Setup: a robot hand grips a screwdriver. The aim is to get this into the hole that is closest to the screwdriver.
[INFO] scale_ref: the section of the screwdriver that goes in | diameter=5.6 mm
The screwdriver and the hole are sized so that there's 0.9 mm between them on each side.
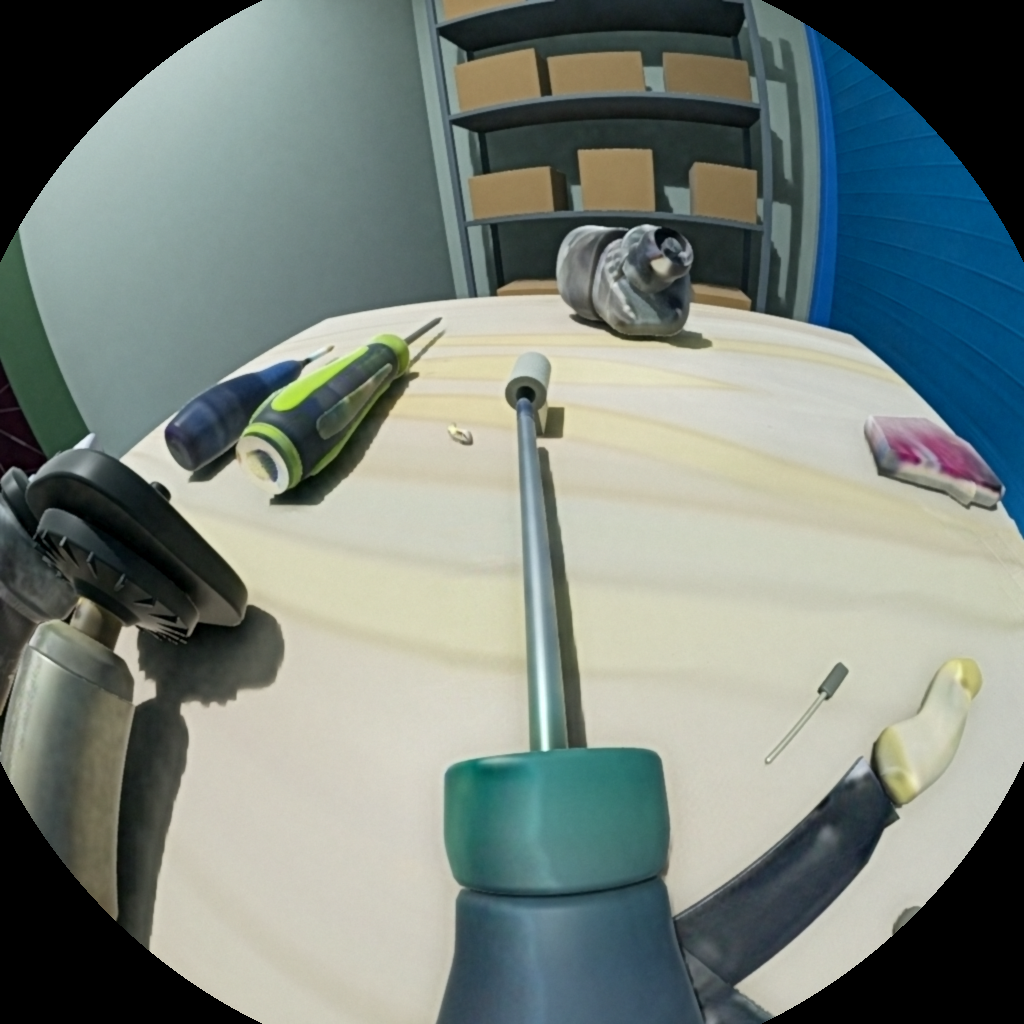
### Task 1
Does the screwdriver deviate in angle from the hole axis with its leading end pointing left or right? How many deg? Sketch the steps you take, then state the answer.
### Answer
Leading end at (523, 402)
50 mm back along its center line: (531, 494)
If it were straight, that would be at (497, 495)
The difference has a component of 32.3 px right
At about 4.17 px/mm, that's 32.3 / 4.17 = 7.7 mm
Its tail end leans asin(7.7 / 50) = 9° that way, so its leading end points left
So: Left, 9°
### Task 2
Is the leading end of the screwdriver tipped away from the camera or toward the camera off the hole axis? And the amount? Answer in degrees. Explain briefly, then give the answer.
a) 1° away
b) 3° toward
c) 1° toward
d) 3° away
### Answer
Leading end at (523, 402)
50 mm back along its center line: (531, 494)
If it were straight, that would be at (497, 495)
The difference has a component of 8.2 px toward the camera
At about 3.15 px/mm, that's 8.2 / 3.15 = 2.6 mm
Its tail end leans asin(2.6 / 50) = 3° that way, so its leading end points away from the camera
So: d
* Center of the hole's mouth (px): (525, 395)
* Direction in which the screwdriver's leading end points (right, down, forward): [-0.01, -0.67, 0.74]
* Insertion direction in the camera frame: [0.15, -0.67, 0.73]
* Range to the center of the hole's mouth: 14.1 cm
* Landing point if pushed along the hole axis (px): (525, 395)
